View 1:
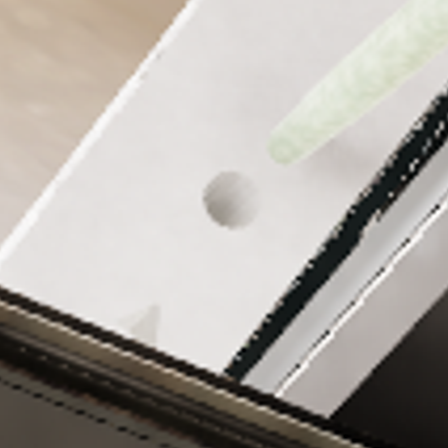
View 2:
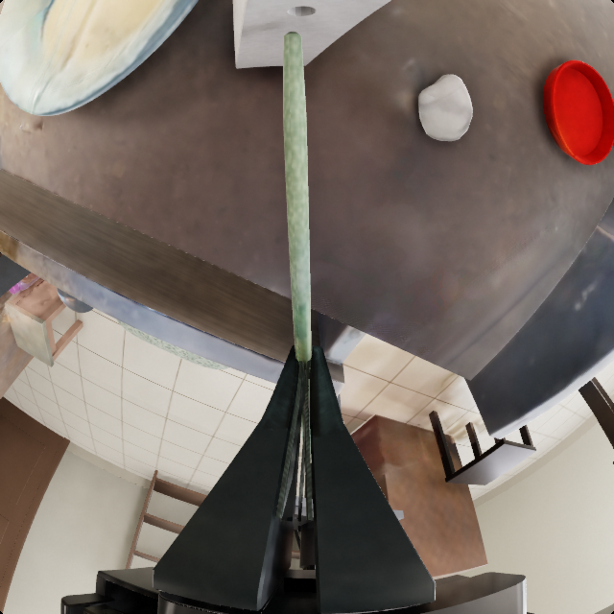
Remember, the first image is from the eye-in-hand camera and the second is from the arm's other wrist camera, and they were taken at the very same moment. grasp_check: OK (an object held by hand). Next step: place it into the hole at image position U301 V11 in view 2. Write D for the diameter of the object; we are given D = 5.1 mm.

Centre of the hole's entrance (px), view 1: [232, 200]
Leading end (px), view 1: [282, 148]
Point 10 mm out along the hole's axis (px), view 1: [263, 170]
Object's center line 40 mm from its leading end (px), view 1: [436, 16]
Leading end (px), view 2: [292, 32]
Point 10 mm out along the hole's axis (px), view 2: [304, 51]
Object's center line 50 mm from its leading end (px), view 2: [298, 234]
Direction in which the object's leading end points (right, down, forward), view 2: [-0.02, -0.84, -0.53]
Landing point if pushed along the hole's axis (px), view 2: [291, 20]
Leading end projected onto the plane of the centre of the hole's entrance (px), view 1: [272, 158]
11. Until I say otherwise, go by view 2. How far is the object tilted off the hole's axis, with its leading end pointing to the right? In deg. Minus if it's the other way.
1.2
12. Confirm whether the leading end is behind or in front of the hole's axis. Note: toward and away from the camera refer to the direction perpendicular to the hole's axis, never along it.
Behind
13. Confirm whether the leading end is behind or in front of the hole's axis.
Behind
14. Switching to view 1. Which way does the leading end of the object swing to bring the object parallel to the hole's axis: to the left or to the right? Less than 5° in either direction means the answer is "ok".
ok
